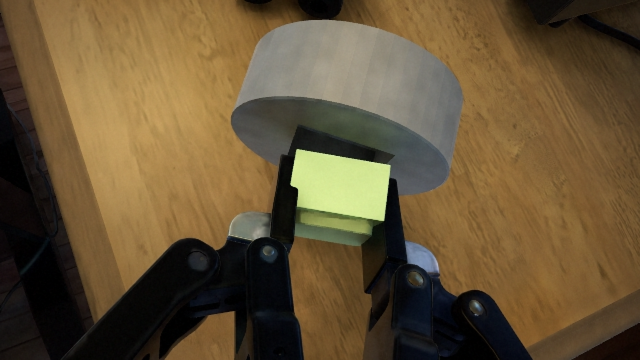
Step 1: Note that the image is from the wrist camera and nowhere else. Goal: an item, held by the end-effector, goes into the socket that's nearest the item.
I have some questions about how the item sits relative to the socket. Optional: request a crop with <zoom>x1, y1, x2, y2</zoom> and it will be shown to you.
<zoom>230, 50, 450, 270</zoom>
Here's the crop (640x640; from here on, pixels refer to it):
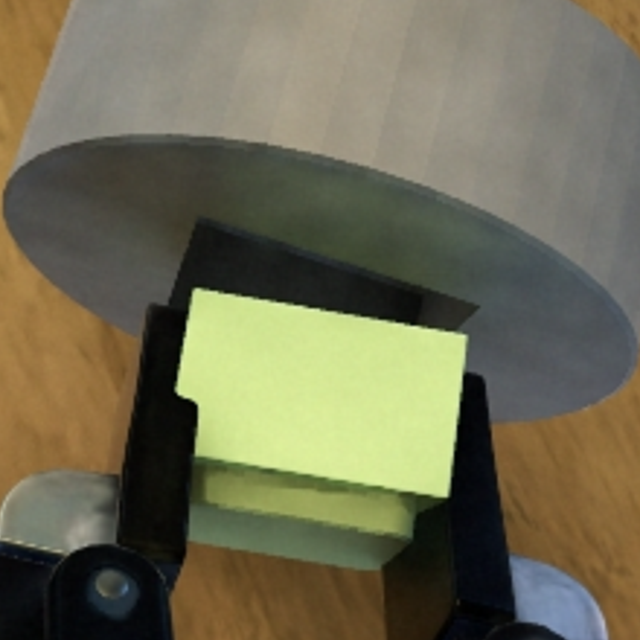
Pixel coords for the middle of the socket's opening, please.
[310, 306]
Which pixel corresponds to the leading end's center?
[315, 351]
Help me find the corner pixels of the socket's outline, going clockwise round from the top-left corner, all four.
[198, 215], [481, 306], [402, 381], [165, 307]
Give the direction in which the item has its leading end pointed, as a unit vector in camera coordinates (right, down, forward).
[0.15, -0.95, 0.28]
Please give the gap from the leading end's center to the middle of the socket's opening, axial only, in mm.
10.8 mm
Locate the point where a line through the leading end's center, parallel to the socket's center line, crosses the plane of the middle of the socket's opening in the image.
[336, 273]
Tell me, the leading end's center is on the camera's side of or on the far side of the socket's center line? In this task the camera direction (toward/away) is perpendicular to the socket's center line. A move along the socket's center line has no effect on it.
Camera's side
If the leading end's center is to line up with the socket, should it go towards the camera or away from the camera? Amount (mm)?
Away, 13.8 mm
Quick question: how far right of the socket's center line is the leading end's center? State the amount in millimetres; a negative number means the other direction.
2.1
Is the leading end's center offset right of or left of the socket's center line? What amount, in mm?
Right, 2.1 mm
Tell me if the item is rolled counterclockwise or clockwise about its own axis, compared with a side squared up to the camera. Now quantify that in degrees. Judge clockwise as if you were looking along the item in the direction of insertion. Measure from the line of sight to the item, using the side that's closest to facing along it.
Clockwise, 4°
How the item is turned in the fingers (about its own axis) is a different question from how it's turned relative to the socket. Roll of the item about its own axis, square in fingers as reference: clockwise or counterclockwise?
Counterclockwise
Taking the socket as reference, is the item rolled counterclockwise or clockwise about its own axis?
Counterclockwise
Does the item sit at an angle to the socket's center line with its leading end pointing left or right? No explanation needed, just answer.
Left
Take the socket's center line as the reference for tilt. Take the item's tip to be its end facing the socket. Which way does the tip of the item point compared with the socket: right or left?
Left
